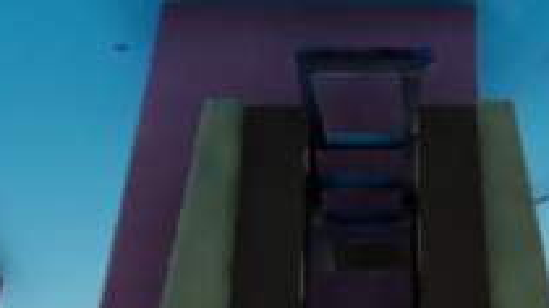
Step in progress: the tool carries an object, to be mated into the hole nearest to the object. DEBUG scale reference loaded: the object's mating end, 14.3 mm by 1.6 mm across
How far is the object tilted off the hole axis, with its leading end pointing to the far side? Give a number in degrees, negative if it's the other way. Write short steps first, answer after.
Leading end at [363, 219]
30 mm back along its center line: [356, 92]
If it were straight, that would be at [352, 95]
The difference has a component of 2.2 px to the far side
At about 6.78 px/mm, that's 2.2 / 6.78 = 0.3 mm
Its tail end leans asin(0.3 / 30) = 1° that way, so its leading end points to the near side
Answer: -1

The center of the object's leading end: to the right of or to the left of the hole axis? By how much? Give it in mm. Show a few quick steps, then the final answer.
Leading end at [363, 219], hole at [390, 256]
Gap along the axis ≈ 2.1 mm
Pushed straight in, it lands at [363, 226]
Its miss has a component of 24.7 px left
Scale that way ≈ 7.1 px/mm
Offset = 24.7 / 7.1 = 3.5 mm
Answer: Left, 3.5 mm

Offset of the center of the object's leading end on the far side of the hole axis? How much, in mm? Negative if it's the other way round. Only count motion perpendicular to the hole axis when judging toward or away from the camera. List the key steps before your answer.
Leading end at [363, 219], hole at [390, 256]
Gap along the axis ≈ 2.1 mm
Pushed straight in, it lands at [363, 226]
Its miss has a component of 31.9 px to the far side
Scale that way ≈ 6.3 px/mm
Offset = 31.9 / 6.3 = 5.1 mm
Answer: 5.1
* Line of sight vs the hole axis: 27°
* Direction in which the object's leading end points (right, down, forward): [-0.05, 0.62, 0.78]
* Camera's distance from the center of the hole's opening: 15.3 cm
